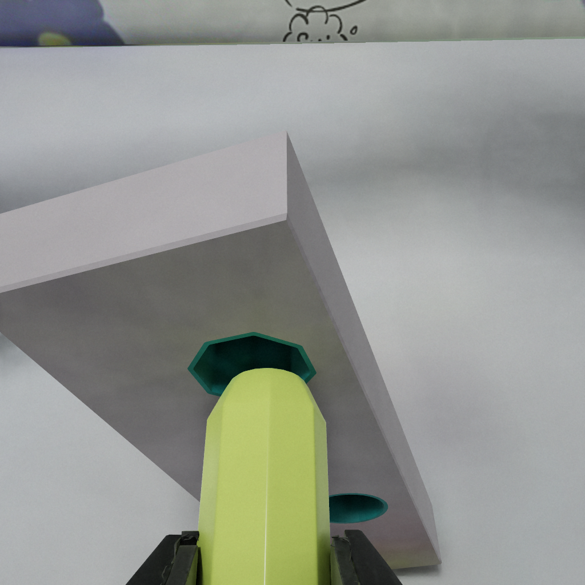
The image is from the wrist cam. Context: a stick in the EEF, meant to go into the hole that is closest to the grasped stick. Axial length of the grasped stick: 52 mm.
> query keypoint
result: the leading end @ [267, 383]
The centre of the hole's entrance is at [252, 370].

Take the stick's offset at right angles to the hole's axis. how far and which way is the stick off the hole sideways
2.8 mm right
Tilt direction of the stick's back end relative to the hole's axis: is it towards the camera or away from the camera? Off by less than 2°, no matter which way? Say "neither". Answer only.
Away
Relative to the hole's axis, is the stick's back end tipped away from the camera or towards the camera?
Away
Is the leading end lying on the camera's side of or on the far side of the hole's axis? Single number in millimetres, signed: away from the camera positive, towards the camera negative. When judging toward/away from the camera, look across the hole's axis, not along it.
0.4
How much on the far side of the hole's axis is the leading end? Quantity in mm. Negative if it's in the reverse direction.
0.4
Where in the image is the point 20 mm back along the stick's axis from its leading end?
[265, 501]
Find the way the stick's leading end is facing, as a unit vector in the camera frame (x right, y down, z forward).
[0.00, -0.83, 0.56]
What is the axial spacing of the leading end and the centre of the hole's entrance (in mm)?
2.3
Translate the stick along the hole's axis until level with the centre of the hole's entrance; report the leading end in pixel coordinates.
[268, 372]
